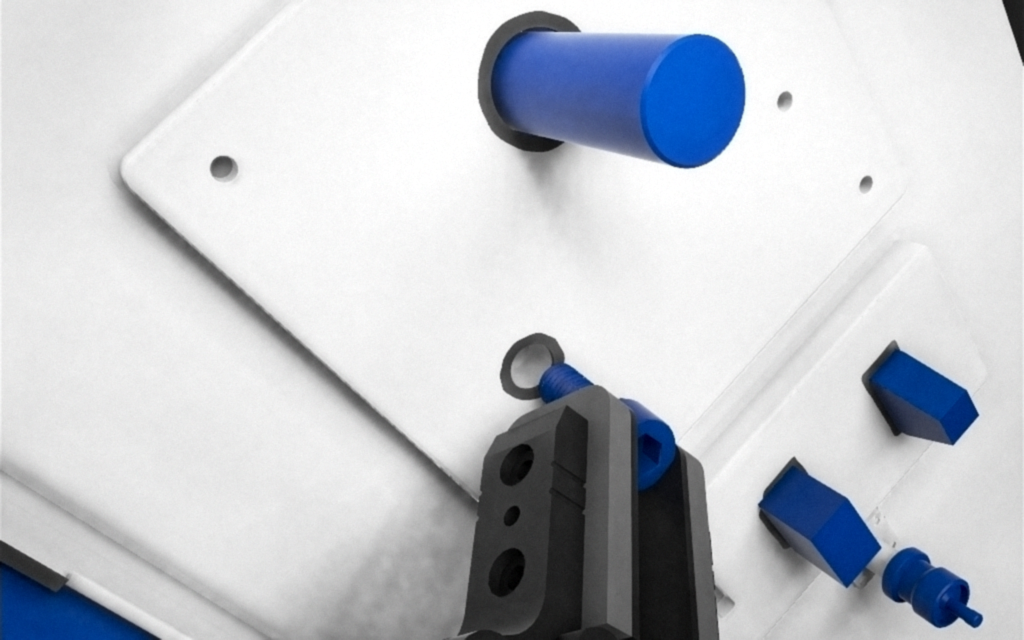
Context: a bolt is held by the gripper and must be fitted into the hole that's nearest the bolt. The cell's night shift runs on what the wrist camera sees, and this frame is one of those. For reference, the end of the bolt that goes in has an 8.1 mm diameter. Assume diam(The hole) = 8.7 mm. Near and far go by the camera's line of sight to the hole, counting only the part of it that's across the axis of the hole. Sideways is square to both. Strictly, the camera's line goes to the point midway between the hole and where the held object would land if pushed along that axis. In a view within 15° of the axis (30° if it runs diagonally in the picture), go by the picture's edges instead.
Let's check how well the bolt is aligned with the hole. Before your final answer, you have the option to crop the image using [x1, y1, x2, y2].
[450, 320, 600, 470]
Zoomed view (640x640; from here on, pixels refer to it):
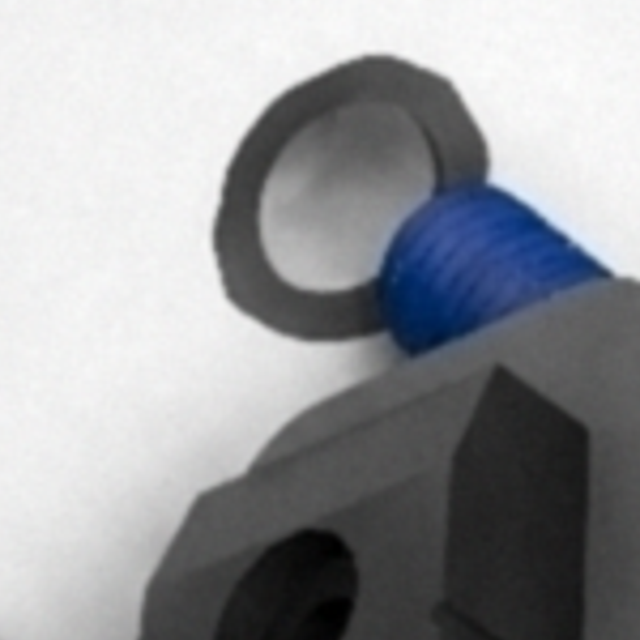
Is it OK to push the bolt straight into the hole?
No. Swing the bolt's rear end 3.1 degrees toward the top of the picture, pivoting on its leading end. Move the bolt 5.9 mm to the near side. Then push it straight in.
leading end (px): (460, 272)
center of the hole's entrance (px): (353, 201)
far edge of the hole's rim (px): (422, 251)
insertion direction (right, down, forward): [-0.45, -0.29, 0.85]
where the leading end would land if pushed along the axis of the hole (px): (447, 263)
